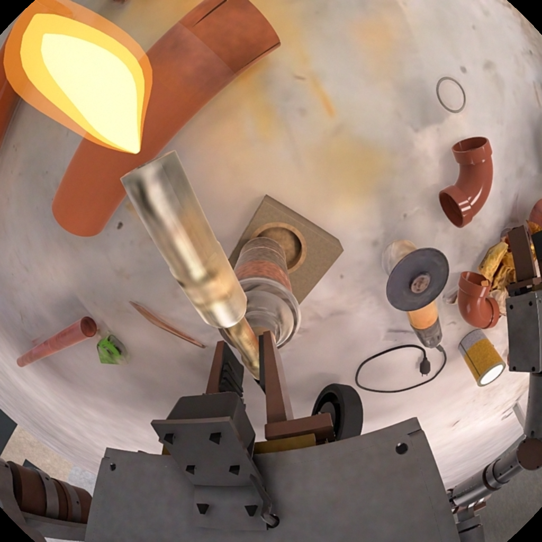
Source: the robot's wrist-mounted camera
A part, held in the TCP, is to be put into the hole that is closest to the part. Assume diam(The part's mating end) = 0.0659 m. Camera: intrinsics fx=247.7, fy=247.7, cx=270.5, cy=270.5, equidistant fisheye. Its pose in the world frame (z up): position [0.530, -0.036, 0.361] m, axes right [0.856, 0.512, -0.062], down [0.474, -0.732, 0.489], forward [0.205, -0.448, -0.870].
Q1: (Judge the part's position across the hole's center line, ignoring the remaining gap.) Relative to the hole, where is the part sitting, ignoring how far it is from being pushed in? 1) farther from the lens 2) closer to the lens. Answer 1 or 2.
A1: 1

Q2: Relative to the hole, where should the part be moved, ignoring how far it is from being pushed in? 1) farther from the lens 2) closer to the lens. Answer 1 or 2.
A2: 2

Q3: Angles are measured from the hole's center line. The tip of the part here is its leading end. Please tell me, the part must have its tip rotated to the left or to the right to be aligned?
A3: To the right.

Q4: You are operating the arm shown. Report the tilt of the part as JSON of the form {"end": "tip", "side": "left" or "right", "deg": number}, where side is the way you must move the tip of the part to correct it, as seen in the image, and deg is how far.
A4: {"end": "tip", "side": "right", "deg": 2}

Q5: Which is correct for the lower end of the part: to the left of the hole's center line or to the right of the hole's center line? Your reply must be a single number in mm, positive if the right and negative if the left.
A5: -19

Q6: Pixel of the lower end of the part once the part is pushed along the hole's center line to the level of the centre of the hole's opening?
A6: (262, 257)

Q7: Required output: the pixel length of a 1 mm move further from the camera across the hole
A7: 0.6

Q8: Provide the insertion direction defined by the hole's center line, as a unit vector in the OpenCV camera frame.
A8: [0.06, -0.49, 0.87]

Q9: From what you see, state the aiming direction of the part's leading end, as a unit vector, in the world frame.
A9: [0.03, -0.18, -0.98]

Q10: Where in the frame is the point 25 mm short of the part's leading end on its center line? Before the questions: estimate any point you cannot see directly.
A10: (261, 264)

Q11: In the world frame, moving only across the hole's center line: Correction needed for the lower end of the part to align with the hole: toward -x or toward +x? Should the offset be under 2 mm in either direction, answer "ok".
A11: +x

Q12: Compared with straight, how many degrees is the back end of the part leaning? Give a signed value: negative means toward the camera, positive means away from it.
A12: -10°

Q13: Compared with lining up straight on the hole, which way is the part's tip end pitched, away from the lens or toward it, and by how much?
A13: Away from the lens, 10°

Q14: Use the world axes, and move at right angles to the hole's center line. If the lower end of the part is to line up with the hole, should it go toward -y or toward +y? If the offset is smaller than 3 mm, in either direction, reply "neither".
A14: +y

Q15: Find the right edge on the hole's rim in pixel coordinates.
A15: (301, 254)

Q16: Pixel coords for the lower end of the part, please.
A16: (262, 259)

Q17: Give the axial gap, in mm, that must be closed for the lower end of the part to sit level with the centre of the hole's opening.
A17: Unclear at this size: roughly 0 to 24 mm. A closer look would settle it.

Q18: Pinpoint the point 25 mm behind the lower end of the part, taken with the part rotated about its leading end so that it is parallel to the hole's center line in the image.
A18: (260, 267)

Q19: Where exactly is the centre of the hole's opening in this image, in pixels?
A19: (277, 250)

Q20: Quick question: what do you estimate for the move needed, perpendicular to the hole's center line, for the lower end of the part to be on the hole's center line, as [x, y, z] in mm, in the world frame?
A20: [11.4, 21.2, 0.0]
